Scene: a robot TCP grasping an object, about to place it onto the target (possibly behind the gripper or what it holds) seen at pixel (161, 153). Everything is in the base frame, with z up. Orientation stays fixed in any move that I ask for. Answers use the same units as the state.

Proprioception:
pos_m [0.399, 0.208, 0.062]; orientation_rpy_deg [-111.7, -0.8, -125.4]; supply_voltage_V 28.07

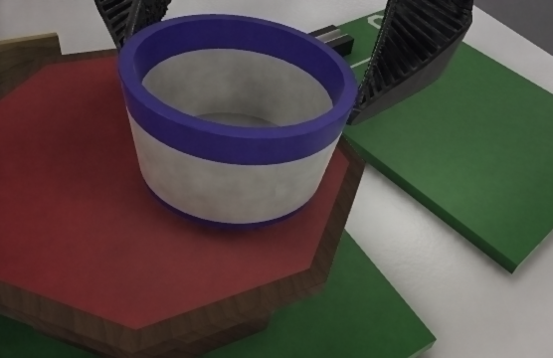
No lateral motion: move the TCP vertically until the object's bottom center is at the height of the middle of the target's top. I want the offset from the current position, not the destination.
[0.000, 0.000, -0.004]
